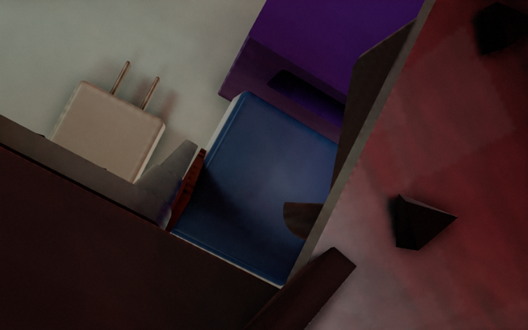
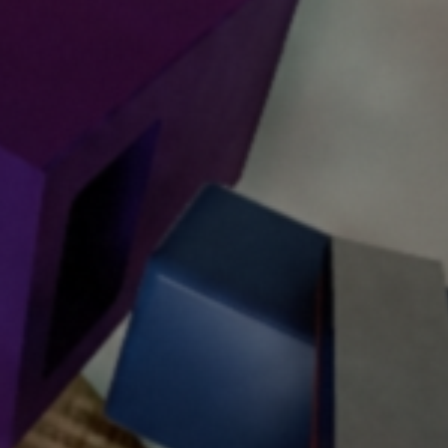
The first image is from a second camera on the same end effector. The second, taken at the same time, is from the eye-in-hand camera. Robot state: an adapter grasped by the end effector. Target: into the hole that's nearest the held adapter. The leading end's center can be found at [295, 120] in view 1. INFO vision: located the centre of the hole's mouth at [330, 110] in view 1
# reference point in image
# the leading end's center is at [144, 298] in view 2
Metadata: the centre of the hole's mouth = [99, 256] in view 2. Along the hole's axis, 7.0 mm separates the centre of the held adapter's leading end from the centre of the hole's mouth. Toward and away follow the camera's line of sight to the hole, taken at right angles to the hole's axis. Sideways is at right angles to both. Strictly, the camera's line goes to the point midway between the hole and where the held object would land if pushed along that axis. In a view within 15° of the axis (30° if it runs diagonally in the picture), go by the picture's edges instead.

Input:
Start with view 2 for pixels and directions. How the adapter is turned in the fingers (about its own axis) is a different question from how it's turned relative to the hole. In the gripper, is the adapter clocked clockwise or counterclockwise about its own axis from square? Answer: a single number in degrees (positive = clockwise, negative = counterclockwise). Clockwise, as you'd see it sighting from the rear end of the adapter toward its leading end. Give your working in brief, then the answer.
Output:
Across its leading end, its midline runs from [114, 339] to [171, 261]
Square in the fingers, that would run from [113, 340] to [172, 259]
So it's rolled about 2° clockwise
So: 2
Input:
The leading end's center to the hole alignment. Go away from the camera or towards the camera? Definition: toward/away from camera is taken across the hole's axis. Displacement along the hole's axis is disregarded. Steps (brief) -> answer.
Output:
View 2: leading end at [144, 298], hole at [99, 256]
View 1: leading end at [295, 120], hole at [330, 110]
Let g be the gap along the axis, d the offset away from view 2's camera, and s the offset downward in view 2
s ≈ 2.1 mm
In view 2 it looks 8.9 mm out along the axis: 0.96 g + 0.28 d = 8.9
In view 1 it looks -8.0 mm across the axis (right is positive): -0.9 d - 0.44 s = -8.0
Solving: g = 7.0 mm, d = 7.9 mm
So: Towards
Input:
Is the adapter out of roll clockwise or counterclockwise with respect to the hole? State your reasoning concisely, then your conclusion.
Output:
Across its leading end, its midline runs from [114, 339] to [171, 261]
Matched to the hole, that would run from [113, 341] to [172, 259]
So it's rolled about 2° clockwise
So: Clockwise
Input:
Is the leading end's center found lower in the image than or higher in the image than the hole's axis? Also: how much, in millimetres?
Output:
Lower, 2.1 mm
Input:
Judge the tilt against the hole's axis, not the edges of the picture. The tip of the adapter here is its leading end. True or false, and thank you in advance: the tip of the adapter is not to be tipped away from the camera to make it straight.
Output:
False
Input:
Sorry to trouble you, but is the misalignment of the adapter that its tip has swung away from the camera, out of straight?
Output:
No
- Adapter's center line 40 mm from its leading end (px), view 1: [229, 239]
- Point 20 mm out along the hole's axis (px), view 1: [299, 171]
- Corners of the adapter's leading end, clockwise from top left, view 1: [238, 92], [249, 85], [357, 151], [332, 148]
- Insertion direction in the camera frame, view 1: [0.46, -0.88, 0.08]
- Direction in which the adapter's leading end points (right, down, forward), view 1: [0.48, -0.87, 0.03]
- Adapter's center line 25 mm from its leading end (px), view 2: [298, 372]
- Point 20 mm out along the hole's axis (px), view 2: [223, 324]
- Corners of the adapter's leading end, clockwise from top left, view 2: [199, 175], [148, 333], [93, 410], [139, 251]
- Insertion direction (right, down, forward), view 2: [-0.87, -0.40, 0.28]
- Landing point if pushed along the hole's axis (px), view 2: [104, 276]
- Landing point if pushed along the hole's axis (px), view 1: [305, 100]
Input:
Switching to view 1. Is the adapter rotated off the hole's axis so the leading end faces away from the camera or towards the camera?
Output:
Towards
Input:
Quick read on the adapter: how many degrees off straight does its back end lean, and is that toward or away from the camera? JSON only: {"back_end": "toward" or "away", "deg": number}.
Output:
{"back_end": "away", "deg": 3}
